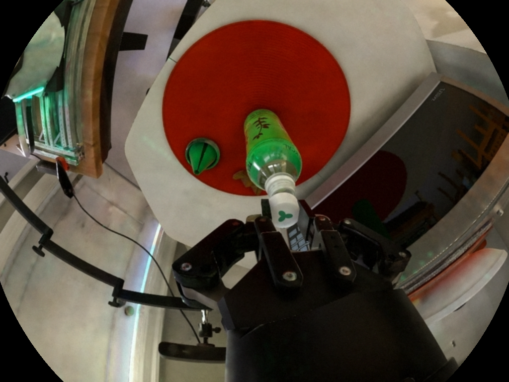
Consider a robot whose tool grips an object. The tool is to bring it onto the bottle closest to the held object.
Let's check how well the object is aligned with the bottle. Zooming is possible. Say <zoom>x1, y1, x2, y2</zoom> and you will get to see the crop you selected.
<zoom>230, 170, 330, 270</zoom>
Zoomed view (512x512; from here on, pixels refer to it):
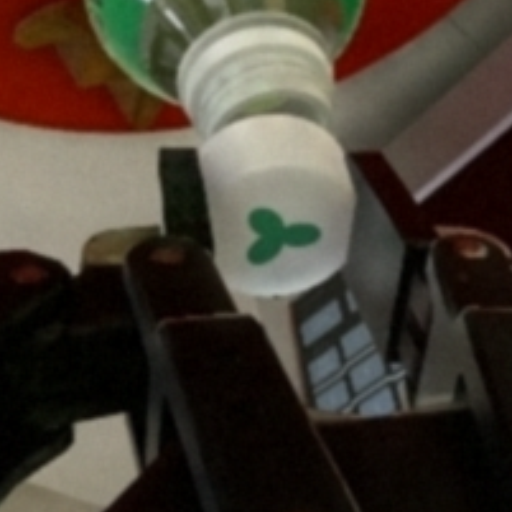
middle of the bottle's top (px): (273,140)
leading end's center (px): (266,180)
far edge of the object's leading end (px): (282,240)
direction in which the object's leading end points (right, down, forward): [-0.01, -0.53, 0.85]
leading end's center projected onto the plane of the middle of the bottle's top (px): (259,152)
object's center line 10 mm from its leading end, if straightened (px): (276,219)
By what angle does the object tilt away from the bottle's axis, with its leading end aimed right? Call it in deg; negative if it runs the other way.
1
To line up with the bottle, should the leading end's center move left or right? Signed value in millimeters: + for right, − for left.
3.2
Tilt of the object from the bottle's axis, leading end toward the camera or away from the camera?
away
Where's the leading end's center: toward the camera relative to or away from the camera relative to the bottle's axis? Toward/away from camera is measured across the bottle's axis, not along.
away
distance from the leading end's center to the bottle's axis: 3.7 mm
